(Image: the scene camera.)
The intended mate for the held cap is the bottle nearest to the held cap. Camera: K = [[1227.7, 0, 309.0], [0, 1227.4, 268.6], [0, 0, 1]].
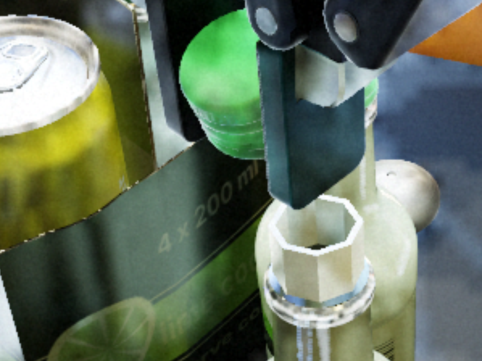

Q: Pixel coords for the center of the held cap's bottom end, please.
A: (268, 110)

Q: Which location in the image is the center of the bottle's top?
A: (315, 223)

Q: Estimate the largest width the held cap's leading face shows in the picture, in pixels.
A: 128

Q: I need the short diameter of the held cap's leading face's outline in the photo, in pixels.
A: 95

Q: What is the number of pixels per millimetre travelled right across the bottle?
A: 4.6

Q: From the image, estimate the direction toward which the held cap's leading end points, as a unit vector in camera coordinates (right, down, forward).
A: [0.29, 0.49, 0.82]

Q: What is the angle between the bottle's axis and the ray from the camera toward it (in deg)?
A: 48.9

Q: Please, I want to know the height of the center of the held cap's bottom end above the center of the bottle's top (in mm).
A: 32

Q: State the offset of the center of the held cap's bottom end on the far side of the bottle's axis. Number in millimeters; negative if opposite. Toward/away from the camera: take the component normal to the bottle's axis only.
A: -1

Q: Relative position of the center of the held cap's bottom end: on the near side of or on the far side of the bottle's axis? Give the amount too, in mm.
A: 1 mm to the near side

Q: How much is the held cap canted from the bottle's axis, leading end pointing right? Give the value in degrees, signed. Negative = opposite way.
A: 14.8

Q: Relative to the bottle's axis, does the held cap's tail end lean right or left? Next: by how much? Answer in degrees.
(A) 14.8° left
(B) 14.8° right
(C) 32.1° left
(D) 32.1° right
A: A

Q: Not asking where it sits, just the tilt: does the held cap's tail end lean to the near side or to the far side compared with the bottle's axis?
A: near side

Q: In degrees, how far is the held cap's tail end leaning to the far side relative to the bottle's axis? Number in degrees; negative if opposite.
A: -14.7

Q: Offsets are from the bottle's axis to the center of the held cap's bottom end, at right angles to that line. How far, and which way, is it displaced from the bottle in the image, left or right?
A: 8 mm left

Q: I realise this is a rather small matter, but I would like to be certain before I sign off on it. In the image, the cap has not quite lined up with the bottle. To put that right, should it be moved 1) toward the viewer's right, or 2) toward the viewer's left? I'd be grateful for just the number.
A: 1
